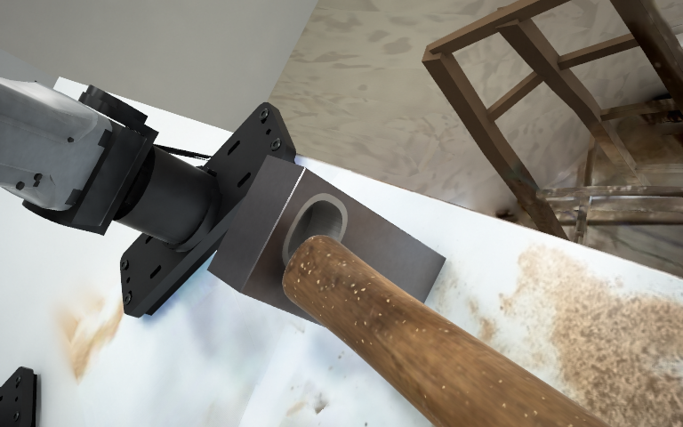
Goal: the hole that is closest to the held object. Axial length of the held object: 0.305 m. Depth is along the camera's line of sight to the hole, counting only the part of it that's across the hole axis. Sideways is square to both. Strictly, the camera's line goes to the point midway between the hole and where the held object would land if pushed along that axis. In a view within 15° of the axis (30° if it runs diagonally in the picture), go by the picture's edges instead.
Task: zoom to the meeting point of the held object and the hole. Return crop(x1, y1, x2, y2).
crop(150, 97, 480, 427)
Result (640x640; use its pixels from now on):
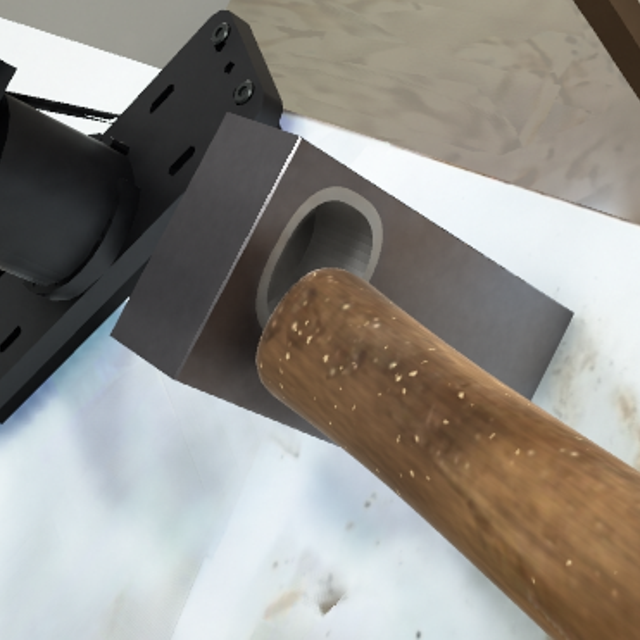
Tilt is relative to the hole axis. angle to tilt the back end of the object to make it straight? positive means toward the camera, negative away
-5.5°
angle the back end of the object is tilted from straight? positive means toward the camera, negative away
+5.5°
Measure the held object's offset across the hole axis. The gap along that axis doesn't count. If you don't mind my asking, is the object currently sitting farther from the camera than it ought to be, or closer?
closer
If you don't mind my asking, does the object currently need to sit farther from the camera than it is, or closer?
farther
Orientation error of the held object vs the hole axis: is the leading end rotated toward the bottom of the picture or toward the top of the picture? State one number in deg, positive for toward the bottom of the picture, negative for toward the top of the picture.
-5.5
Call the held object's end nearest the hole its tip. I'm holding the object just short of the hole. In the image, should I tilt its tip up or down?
Down
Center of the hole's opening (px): (321, 269)
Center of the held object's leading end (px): (303, 325)
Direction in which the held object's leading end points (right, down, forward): [-0.51, -0.29, 0.81]
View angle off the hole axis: 40.2 degrees
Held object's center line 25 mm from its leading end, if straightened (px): (374, 363)
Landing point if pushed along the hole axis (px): (287, 316)
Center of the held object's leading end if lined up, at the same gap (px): (338, 277)
